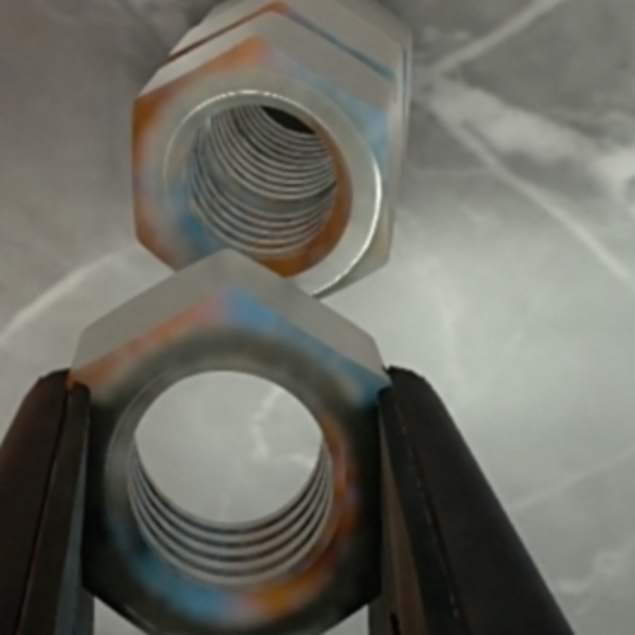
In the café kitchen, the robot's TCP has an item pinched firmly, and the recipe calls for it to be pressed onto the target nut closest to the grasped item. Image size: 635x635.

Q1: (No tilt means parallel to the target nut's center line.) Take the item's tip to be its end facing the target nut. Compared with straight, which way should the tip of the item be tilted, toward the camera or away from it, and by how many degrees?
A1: Toward the camera, 14°

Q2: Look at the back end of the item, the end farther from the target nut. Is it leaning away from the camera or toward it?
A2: Toward it

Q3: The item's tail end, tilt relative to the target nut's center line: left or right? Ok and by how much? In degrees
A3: 8 degrees right

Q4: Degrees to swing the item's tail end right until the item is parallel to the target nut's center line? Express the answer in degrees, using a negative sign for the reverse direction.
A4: -8

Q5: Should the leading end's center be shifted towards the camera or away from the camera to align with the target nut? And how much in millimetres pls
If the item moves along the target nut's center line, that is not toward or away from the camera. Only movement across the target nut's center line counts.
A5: 11.4 mm towards

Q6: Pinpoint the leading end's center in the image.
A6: (226, 416)

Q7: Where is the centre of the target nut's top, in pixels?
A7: (253, 187)

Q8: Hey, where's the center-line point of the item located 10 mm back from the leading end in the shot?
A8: (228, 472)

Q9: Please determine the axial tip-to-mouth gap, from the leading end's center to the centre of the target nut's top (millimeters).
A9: 15.3

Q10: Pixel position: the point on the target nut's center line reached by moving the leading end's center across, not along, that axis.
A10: (218, 263)

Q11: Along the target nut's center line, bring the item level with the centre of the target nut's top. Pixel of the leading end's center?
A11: (259, 321)
